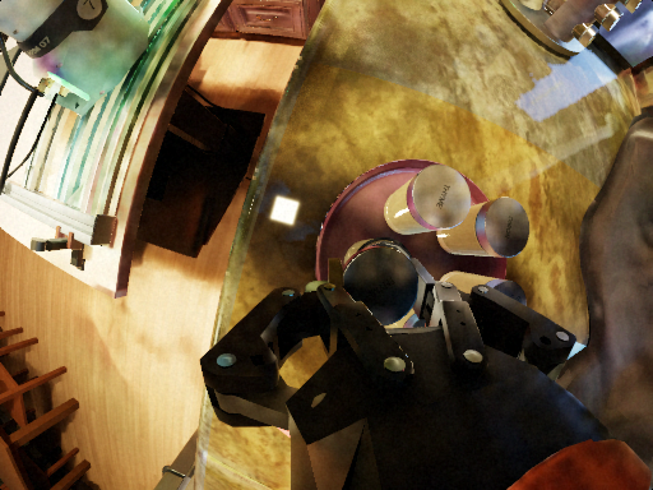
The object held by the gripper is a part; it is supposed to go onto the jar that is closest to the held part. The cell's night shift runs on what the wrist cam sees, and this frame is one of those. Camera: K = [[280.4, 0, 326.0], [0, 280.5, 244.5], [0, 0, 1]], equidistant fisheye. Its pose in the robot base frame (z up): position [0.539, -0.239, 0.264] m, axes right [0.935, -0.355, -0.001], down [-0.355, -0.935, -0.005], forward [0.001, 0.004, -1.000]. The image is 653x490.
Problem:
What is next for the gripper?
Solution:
Move the part 9.3 mm right and 5.9 mm toward the top of the picture. Then push it straight on.
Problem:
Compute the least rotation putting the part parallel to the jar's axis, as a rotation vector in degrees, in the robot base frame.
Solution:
[-1, 0, 0]
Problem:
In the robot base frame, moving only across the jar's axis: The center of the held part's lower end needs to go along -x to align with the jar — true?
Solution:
no
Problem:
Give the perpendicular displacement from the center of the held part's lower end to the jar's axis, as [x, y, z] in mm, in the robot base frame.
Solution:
[10.8, 2.2, 0.0]
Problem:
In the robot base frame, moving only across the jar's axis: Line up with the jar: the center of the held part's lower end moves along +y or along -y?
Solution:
+y
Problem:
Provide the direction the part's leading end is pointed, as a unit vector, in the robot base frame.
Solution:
[0.00, 0.01, -1.00]
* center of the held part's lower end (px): [376, 284]
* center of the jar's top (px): [386, 271]
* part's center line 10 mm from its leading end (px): [379, 286]
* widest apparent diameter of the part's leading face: 76 px
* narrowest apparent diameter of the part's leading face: 73 px
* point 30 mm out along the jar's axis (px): [398, 276]
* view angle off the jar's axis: 13 degrees
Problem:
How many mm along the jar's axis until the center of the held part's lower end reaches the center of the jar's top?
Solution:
Can't tell exactly when looking along the axis: about 12 to 31 mm. A look from the side would help.
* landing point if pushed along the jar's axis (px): [372, 280]
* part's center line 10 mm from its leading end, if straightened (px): [379, 286]
